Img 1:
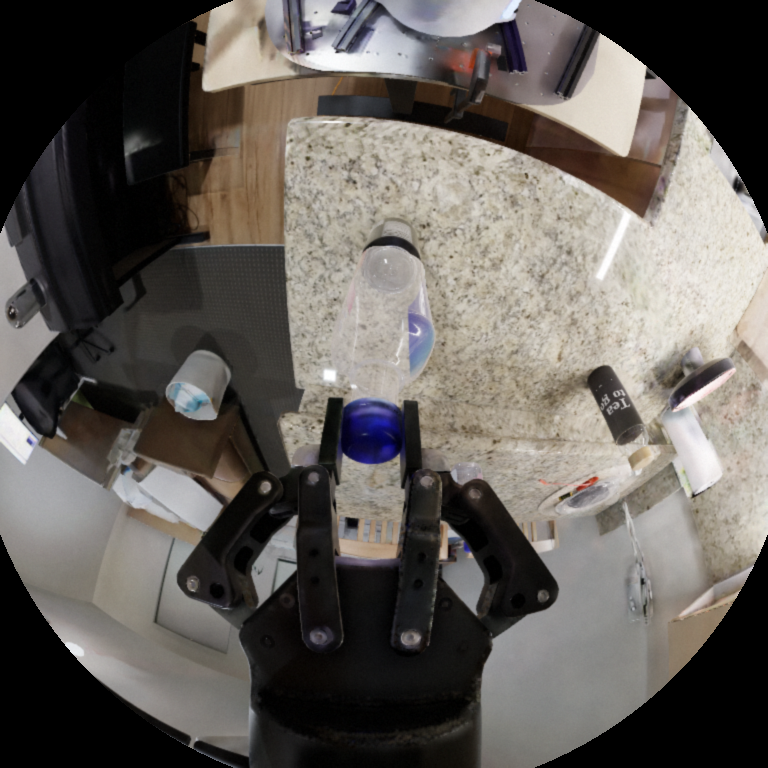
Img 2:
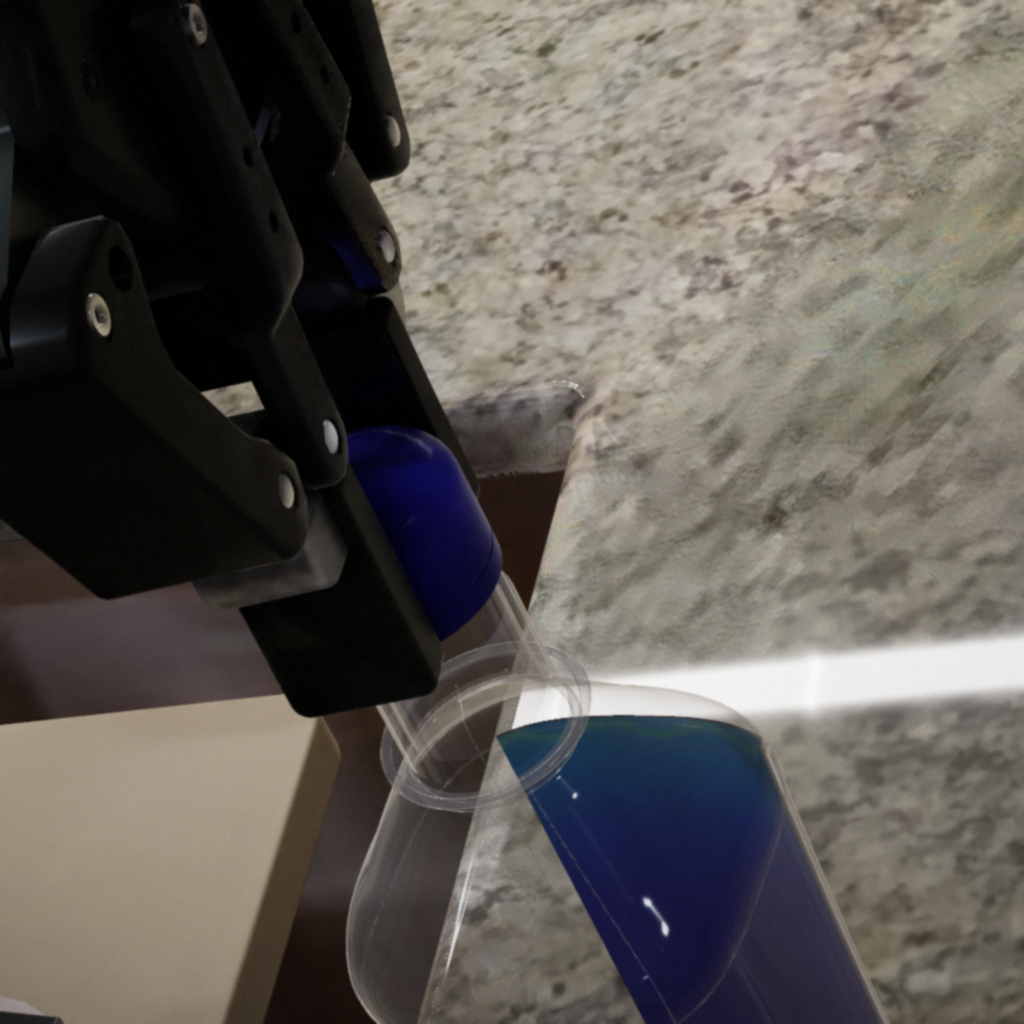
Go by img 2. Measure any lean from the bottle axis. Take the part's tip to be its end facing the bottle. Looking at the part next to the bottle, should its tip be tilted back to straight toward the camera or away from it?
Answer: Its tip should be tilted back away from the camera.
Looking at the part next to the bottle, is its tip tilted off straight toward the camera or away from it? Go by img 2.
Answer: Its tip is tilted off toward the camera.
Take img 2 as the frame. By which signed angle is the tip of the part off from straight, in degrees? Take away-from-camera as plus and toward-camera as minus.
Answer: -3°
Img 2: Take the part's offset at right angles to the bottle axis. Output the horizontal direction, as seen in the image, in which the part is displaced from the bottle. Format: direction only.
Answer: left
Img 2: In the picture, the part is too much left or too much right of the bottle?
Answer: Too much left
